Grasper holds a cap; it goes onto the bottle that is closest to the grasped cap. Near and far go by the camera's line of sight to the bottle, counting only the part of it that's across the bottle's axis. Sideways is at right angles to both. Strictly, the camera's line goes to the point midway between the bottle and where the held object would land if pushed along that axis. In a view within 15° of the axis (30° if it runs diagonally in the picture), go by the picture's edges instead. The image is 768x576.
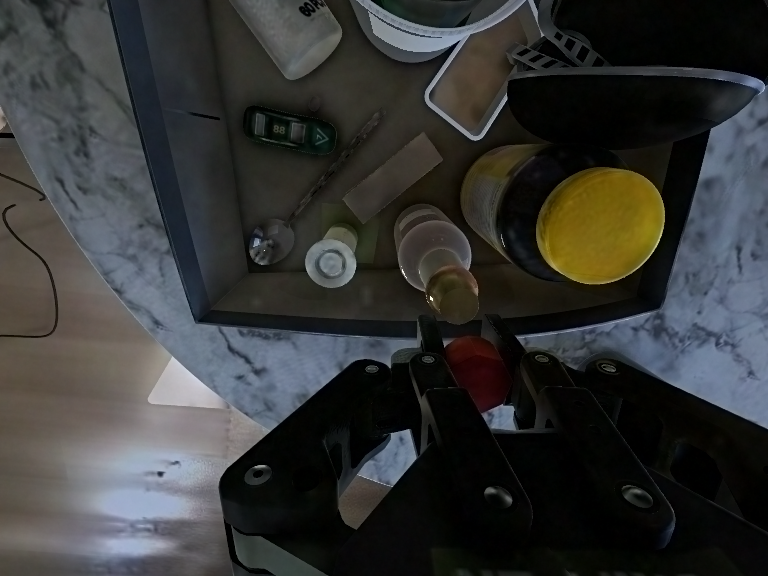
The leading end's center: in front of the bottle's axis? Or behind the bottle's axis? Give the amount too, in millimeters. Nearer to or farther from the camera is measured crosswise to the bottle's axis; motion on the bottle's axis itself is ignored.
7.4 mm behind
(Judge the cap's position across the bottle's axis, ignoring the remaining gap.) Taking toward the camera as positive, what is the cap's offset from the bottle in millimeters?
-7.4 mm
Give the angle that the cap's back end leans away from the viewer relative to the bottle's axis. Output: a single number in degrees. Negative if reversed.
-1
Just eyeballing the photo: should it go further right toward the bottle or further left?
It should go further right.
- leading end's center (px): [468, 363]
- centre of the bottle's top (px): [459, 306]
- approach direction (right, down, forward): [-0.01, -0.34, 0.94]
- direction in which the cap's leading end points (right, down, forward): [-0.01, -0.32, 0.95]
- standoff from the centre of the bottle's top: 34.4 mm
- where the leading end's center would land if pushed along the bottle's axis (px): [452, 325]
